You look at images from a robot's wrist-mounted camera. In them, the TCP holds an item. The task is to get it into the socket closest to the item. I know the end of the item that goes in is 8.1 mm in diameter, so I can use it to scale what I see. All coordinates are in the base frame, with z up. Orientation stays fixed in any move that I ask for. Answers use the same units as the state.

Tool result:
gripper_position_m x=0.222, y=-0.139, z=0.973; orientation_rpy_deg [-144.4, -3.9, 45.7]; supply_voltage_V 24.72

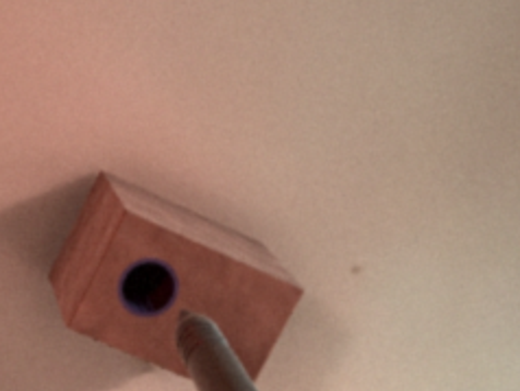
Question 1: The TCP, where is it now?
x=0.222, y=-0.139, z=0.973
